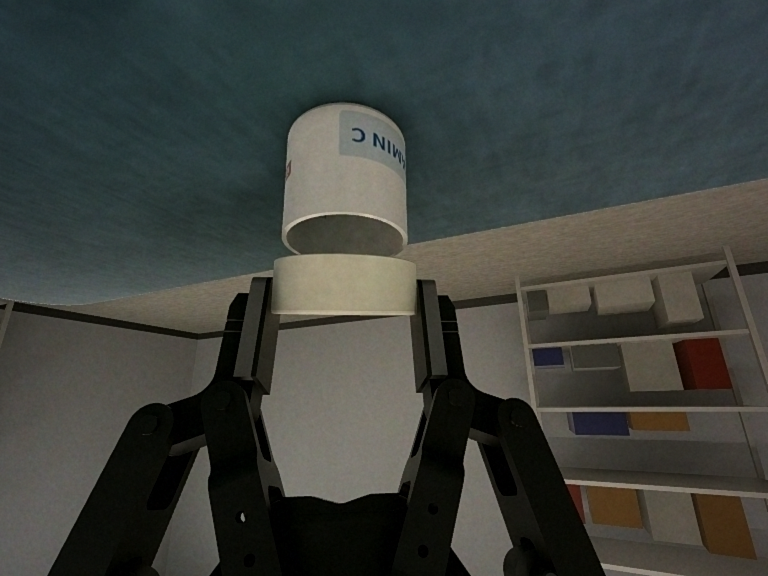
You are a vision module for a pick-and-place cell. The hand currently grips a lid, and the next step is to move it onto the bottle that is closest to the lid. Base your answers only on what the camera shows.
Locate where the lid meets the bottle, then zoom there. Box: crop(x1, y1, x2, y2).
crop(270, 130, 490, 350)
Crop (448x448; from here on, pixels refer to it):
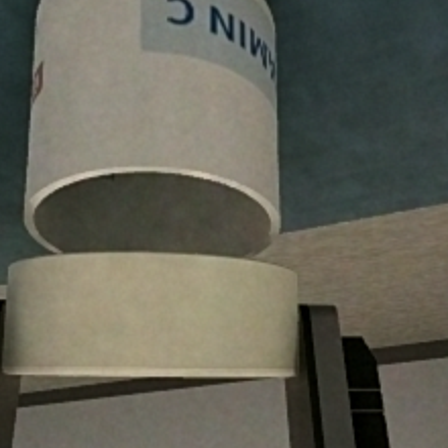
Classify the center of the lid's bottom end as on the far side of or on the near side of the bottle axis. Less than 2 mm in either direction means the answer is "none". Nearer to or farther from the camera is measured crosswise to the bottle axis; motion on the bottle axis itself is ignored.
none
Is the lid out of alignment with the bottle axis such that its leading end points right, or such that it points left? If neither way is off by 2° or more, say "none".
none
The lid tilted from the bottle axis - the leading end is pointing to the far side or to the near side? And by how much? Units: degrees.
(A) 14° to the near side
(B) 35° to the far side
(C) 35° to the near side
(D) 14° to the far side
A
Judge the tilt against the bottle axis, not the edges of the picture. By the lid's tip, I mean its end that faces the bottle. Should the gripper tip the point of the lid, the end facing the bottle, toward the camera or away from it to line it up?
Away from it
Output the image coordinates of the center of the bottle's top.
(154, 229)
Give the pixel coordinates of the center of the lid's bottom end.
(155, 273)
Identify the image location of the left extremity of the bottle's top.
(24, 225)
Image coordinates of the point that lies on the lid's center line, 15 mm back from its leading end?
(154, 353)
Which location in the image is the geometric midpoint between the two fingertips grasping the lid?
(154, 341)
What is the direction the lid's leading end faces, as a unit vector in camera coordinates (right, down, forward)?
[0.01, -1.00, 0.06]
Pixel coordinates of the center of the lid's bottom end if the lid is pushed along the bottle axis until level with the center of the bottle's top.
(156, 228)
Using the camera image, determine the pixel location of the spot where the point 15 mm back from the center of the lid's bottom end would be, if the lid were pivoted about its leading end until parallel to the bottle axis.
(154, 350)
